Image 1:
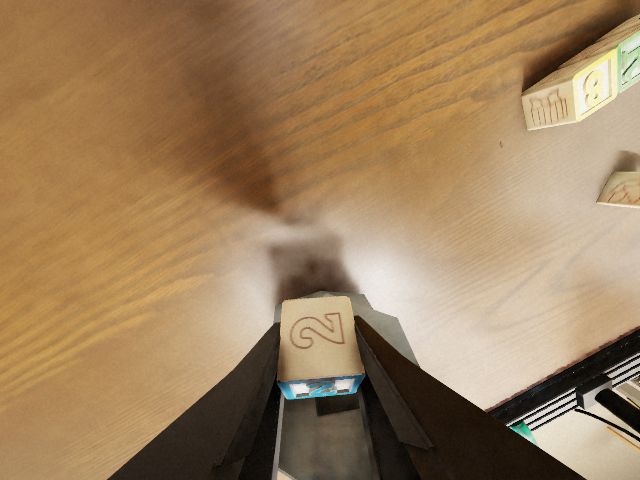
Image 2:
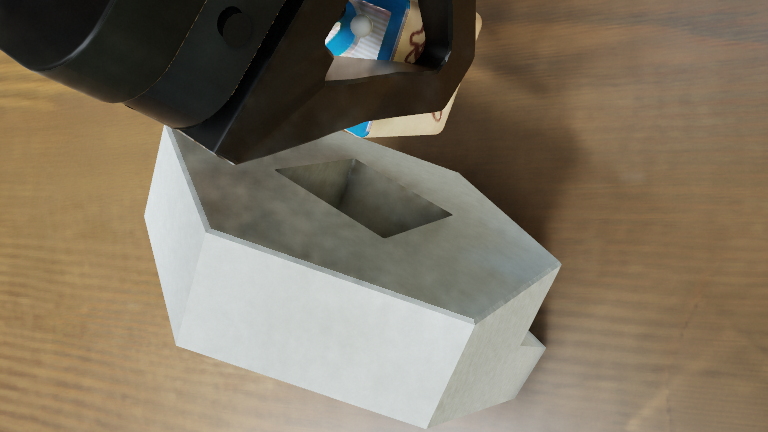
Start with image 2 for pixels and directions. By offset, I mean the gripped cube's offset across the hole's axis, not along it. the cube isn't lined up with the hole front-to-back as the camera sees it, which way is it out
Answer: back, away from the camera

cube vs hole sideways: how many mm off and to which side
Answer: 8 mm, left

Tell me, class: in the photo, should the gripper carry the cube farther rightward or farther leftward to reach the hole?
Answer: It should carry it farther rightward.
